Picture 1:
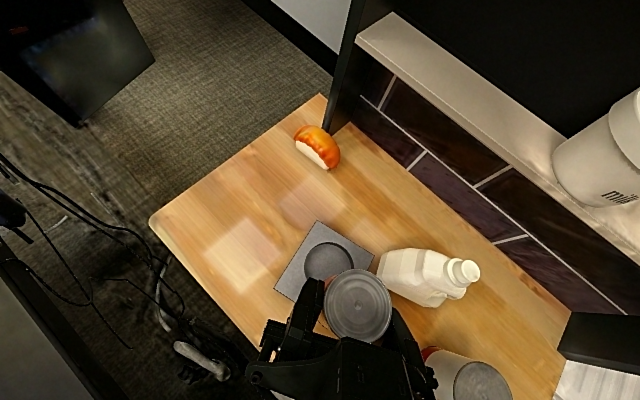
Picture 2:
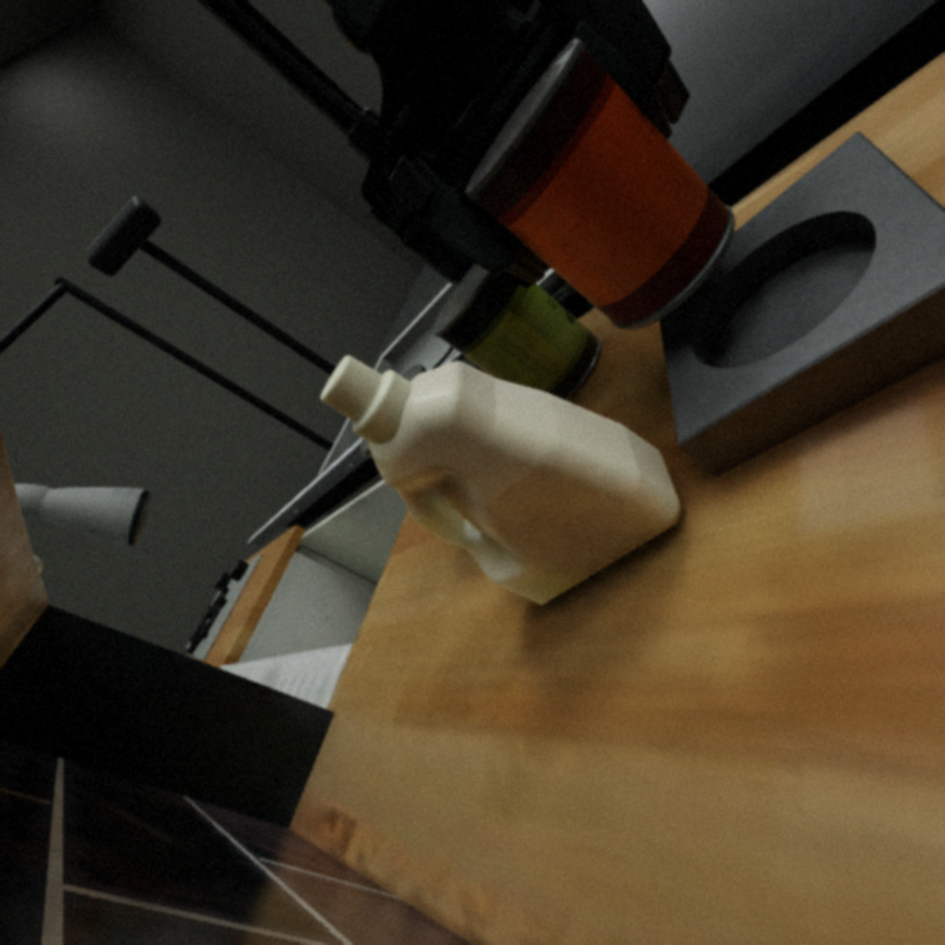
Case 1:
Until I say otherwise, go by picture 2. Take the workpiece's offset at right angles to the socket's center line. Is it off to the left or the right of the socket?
left
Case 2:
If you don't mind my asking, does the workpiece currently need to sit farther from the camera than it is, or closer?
closer
